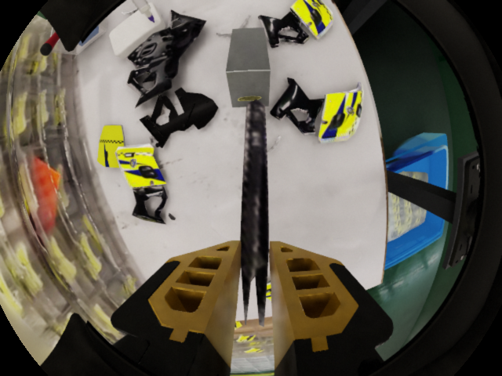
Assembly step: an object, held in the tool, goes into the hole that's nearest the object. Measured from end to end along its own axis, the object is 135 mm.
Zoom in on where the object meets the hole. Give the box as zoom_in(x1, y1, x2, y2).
zoom_in(180, 70, 280, 170)
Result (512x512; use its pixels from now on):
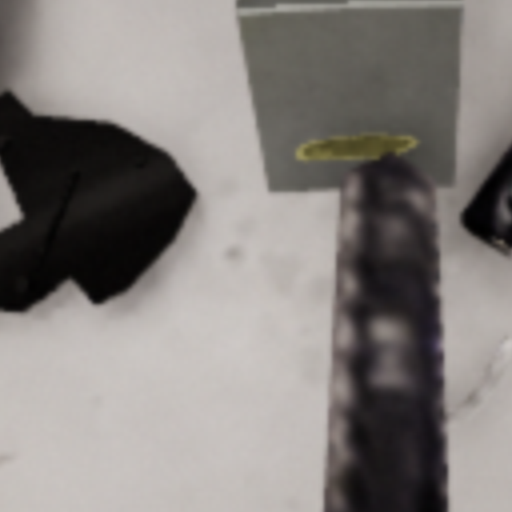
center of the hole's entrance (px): (357, 146)
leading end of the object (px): (384, 152)
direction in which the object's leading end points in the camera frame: [0.00, -0.99, 0.15]
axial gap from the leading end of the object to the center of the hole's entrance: 4 mm
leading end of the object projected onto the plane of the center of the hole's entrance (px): (384, 131)

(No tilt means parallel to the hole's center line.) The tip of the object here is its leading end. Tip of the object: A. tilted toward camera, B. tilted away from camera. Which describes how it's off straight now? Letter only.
A

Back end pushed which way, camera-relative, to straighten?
Toward the camera.

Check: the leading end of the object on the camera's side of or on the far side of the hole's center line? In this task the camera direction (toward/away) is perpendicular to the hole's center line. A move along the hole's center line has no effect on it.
camera's side

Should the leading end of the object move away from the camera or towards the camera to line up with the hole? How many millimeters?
away, 3 mm

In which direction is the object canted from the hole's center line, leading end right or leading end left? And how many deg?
right, 1°
